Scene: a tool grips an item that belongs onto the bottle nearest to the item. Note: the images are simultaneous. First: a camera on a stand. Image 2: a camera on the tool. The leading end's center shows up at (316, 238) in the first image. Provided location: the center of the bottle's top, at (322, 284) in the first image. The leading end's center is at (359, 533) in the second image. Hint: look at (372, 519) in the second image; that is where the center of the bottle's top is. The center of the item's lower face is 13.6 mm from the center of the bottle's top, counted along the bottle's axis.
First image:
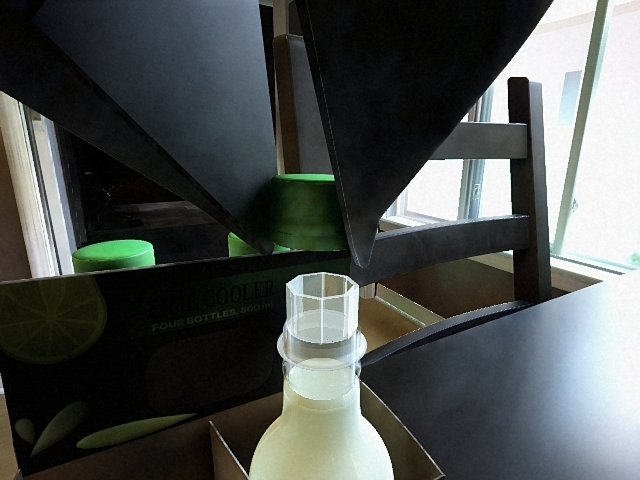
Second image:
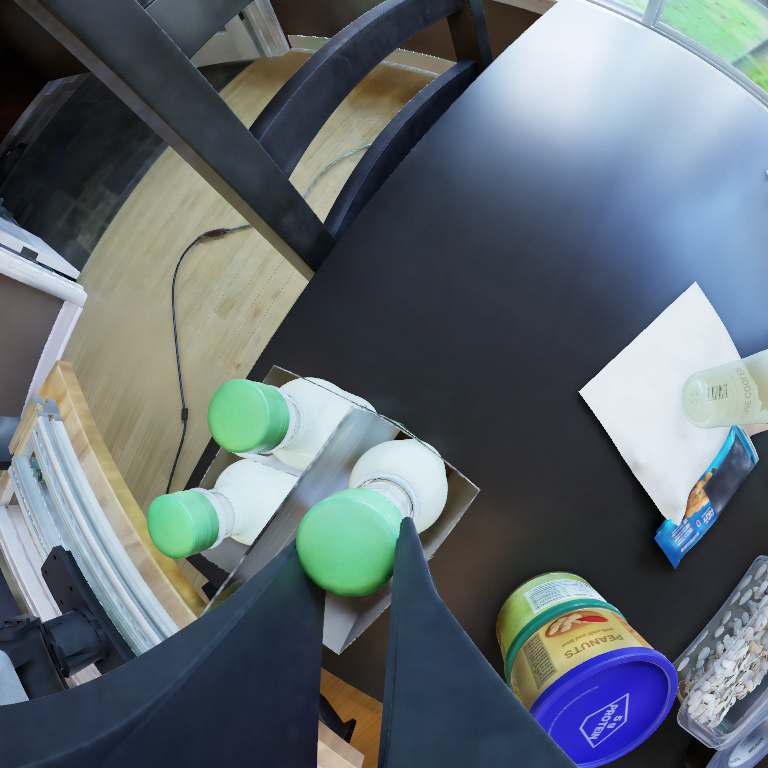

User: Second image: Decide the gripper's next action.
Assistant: It's lined up and straight, so push it straight on.
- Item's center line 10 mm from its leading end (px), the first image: (317, 202)
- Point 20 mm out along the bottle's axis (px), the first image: (322, 215)
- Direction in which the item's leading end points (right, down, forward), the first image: [-0.03, 0.97, 0.24]
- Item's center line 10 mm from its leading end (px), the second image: (351, 542)
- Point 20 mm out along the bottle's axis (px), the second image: (358, 536)
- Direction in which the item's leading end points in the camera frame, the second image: [0.13, 0.17, 0.98]
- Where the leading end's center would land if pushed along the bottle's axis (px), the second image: (369, 523)
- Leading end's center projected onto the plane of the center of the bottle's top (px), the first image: (316, 285)
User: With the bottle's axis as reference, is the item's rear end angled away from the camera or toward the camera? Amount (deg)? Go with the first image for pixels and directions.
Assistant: 1 deg away
